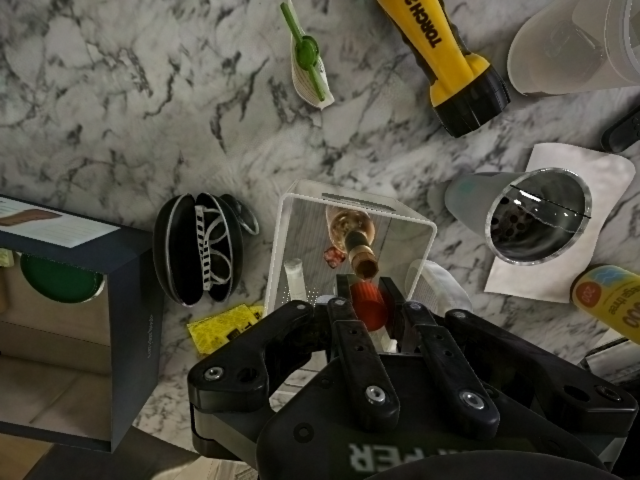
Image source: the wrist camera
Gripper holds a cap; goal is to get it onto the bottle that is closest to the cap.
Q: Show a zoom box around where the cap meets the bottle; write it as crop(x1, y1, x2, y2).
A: crop(300, 230, 400, 330)
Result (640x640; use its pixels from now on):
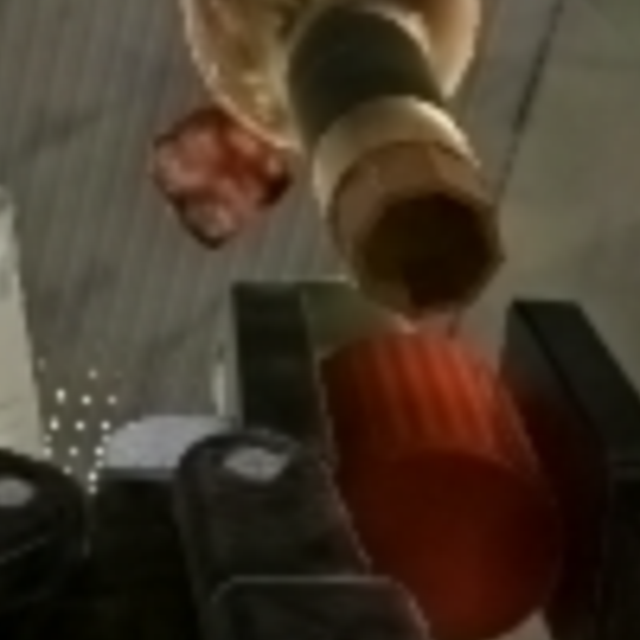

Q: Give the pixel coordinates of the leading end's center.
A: [400, 430]

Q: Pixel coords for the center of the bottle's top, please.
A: [426, 252]

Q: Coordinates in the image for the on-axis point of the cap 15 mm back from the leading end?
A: [425, 526]

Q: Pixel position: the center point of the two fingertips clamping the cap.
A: [392, 381]

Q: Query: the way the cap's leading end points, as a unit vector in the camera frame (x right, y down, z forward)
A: [0.00, -0.37, 0.93]

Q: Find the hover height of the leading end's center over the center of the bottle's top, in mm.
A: 36.1

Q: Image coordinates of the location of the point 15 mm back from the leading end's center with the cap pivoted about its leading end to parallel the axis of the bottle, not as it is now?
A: [427, 524]

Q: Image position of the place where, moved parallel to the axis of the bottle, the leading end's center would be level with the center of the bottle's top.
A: [349, 258]

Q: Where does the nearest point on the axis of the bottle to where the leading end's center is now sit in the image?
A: [493, 422]
